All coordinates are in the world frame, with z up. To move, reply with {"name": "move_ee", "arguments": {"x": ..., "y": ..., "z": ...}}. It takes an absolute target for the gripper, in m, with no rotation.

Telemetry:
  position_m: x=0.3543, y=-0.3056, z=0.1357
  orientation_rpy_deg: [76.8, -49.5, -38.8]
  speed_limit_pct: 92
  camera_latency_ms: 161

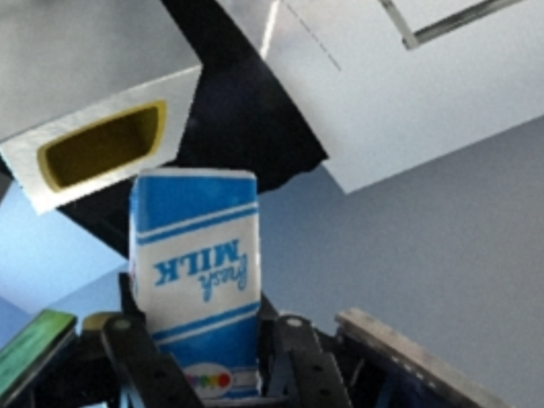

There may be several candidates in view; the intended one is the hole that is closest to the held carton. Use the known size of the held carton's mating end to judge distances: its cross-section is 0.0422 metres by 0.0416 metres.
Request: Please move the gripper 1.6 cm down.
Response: {"name": "move_ee", "arguments": {"x": 0.3543, "y": -0.3056, "z": 0.1197}}
